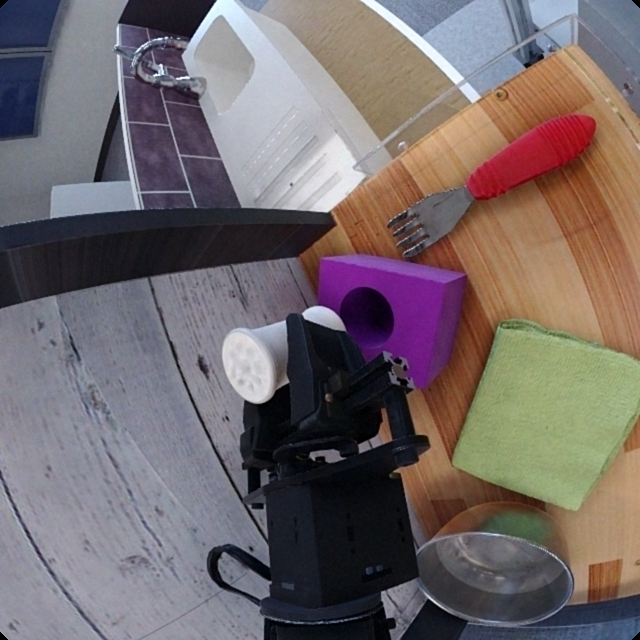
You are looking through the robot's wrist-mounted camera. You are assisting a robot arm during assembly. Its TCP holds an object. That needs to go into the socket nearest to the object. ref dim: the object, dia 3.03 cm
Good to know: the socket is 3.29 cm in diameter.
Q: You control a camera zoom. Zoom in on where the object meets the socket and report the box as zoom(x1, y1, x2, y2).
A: zoom(190, 210, 440, 460)
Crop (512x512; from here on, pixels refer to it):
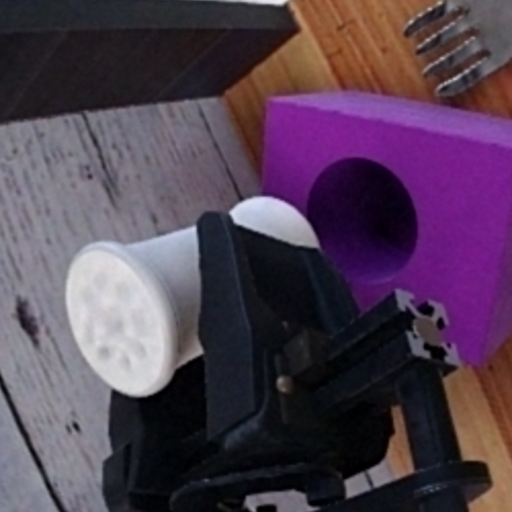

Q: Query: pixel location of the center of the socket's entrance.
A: x=359, y=222

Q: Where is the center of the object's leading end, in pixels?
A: x=272, y=257

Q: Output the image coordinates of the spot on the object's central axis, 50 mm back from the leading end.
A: x=114, y=321

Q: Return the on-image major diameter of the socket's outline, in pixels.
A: 130 px

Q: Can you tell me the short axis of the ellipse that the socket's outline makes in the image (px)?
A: 107 px

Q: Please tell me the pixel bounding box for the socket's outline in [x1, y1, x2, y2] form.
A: [306, 157, 417, 284]

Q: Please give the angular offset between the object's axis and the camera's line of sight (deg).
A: 39°

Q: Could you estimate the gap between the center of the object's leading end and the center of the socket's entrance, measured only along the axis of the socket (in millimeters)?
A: 19.6 mm

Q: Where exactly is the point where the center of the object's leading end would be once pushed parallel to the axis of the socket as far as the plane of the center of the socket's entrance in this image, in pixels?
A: x=318, y=238

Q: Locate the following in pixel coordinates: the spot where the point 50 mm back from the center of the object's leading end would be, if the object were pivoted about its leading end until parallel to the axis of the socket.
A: x=105, y=323

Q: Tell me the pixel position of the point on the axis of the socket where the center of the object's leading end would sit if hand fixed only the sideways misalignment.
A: x=314, y=240

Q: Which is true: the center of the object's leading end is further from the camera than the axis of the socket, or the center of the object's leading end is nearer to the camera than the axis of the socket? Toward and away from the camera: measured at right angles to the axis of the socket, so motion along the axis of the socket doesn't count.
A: further

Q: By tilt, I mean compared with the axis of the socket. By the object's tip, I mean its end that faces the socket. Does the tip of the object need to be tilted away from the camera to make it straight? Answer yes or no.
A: no

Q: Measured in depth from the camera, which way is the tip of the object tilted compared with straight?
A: Away from the camera
